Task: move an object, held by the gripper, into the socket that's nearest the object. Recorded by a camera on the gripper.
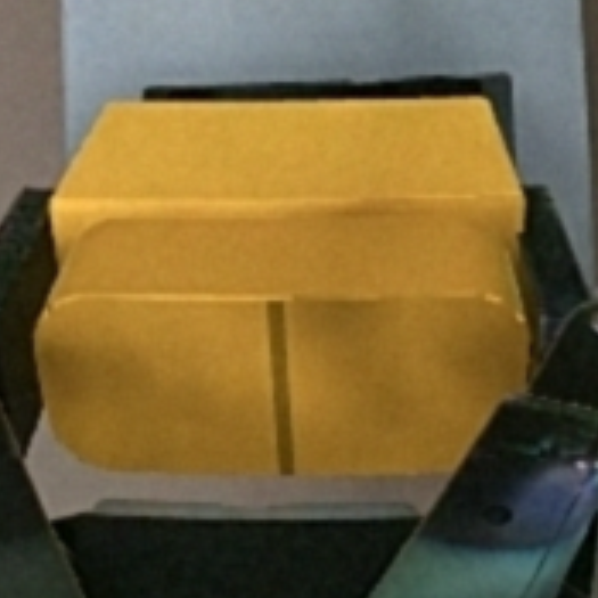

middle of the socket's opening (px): (331, 177)
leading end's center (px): (299, 189)
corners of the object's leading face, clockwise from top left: (104, 101), (489, 96), (485, 267), (123, 271)
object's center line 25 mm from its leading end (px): (292, 263)
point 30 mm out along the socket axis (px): (336, 189)
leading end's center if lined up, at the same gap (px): (332, 181)
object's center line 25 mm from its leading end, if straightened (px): (297, 202)
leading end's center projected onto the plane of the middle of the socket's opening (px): (299, 185)
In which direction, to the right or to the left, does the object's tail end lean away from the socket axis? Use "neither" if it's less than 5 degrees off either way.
neither
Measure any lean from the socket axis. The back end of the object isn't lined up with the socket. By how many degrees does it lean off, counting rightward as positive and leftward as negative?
-1.9°
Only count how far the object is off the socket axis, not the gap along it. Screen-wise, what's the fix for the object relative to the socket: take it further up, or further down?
Take it further up on the screen.
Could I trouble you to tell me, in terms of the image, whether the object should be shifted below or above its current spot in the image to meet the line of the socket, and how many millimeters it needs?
Above, 1.5 mm
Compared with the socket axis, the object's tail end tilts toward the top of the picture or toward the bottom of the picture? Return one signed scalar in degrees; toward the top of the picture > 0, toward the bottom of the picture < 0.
-21.5
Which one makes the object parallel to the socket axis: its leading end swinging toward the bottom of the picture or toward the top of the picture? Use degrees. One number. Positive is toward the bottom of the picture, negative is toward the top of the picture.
21.5
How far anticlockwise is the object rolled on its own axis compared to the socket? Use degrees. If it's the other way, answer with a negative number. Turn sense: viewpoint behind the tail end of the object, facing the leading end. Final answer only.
-0.9
